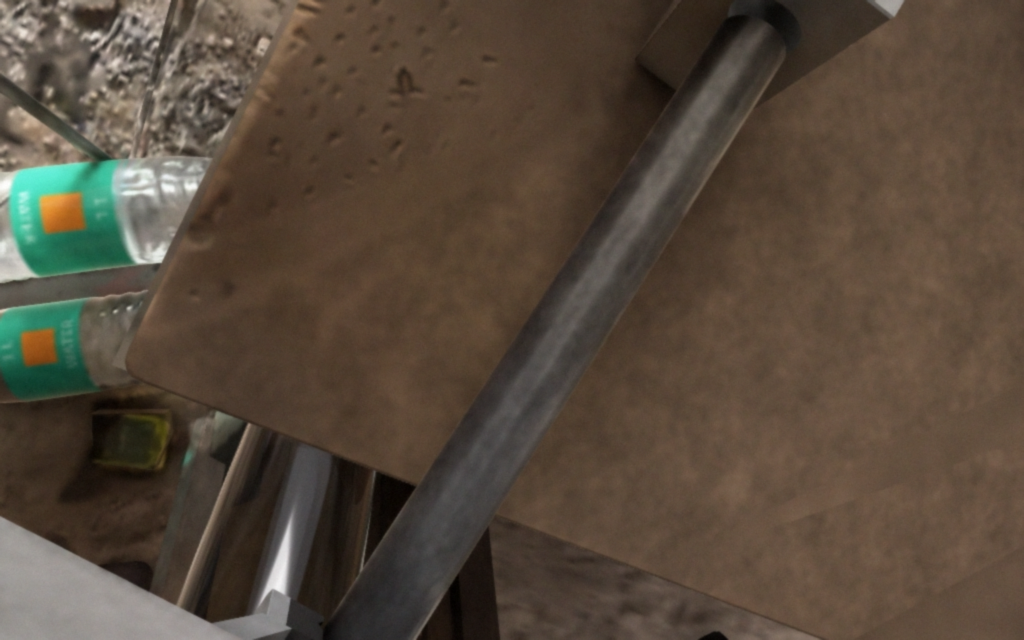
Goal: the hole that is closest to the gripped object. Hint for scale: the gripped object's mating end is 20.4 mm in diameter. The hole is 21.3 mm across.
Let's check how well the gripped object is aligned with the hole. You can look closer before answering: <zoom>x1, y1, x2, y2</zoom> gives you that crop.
<zoom>530, 0, 860, 330</zoom>
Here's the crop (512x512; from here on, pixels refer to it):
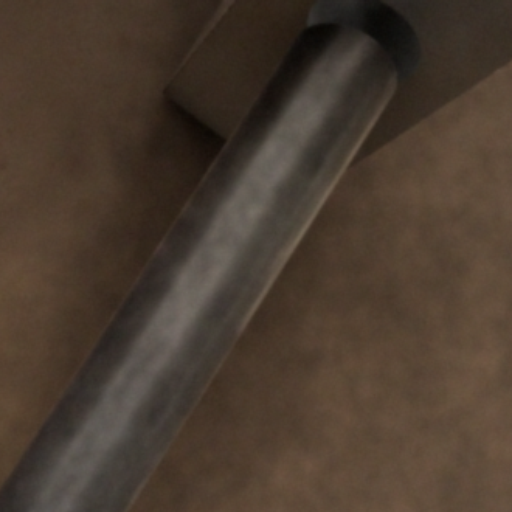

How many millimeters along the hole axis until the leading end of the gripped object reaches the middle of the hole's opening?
3.2 mm

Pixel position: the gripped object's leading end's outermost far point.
x=325, y=95

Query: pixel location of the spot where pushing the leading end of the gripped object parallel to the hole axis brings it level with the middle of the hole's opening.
x=353, y=50

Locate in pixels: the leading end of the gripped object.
x=344, y=64

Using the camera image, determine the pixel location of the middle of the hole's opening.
x=362, y=40

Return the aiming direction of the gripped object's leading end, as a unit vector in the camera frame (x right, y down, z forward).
[0.55, -0.83, 0.12]

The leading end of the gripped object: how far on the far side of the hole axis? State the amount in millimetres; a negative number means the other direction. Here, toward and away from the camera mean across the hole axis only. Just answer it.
3.7

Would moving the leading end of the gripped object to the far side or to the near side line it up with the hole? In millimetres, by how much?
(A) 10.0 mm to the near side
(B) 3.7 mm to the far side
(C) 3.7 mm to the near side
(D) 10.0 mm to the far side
C

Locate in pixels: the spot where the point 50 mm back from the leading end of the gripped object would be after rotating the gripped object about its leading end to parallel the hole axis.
x=201, y=290

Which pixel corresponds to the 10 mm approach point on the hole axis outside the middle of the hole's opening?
x=334, y=85

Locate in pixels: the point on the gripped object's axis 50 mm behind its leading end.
x=200, y=287

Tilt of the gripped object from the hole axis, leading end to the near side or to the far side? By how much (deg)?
far side, 1 degree

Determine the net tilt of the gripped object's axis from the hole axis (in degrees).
1 degree
